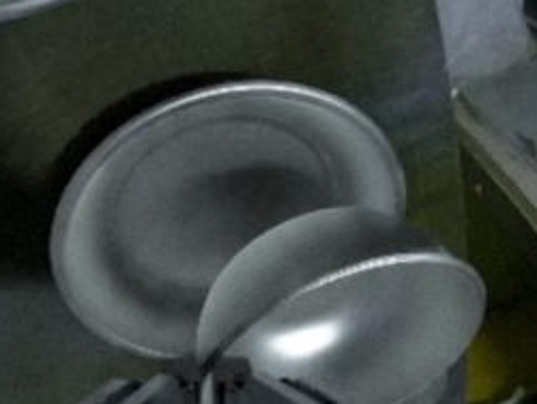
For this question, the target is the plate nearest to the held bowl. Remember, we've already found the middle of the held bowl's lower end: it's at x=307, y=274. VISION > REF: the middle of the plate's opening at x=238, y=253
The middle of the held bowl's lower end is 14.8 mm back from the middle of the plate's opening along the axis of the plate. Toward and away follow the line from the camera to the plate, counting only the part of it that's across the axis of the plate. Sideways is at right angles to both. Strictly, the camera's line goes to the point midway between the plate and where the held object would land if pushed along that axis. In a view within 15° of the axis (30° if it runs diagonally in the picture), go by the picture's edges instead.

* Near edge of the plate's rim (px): x=173, y=114
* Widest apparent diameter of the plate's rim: 340 px
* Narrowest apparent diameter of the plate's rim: 250 px
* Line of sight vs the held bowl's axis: 53°
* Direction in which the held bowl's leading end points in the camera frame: [-0.19, -0.72, 0.66]
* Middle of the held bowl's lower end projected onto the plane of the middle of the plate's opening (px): x=297, y=252
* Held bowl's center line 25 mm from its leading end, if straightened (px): x=325, y=316
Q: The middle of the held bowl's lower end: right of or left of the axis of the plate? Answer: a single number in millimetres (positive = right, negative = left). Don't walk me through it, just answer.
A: 25.2
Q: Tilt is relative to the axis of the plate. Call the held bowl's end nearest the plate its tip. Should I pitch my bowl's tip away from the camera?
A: Yes.
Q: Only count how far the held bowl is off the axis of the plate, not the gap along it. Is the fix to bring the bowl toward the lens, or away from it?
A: Toward the lens, 13.8 mm.
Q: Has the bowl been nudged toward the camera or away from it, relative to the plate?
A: Away from it
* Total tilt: 4°
